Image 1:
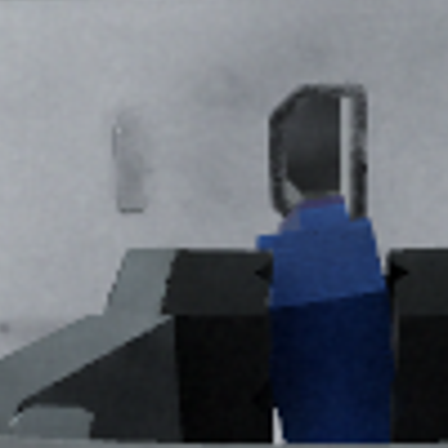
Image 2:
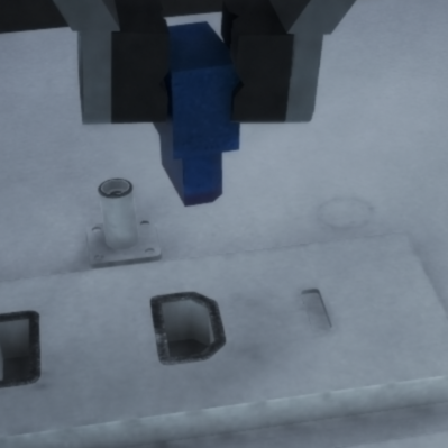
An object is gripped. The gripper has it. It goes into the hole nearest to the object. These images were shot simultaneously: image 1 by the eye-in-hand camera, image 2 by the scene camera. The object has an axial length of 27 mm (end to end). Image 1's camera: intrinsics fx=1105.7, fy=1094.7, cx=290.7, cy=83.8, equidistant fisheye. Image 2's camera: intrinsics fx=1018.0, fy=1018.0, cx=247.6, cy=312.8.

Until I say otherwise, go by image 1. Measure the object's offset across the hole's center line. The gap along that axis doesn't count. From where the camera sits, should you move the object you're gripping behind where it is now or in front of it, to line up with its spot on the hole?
In front

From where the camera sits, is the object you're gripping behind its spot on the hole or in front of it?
Behind

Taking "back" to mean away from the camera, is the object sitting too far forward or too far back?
too far back

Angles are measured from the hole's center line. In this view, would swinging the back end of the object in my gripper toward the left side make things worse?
Yes

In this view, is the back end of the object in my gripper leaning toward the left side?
Yes

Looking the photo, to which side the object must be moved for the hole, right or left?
Right

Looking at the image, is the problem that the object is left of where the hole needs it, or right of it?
It's left of it.

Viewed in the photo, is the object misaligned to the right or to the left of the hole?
Left
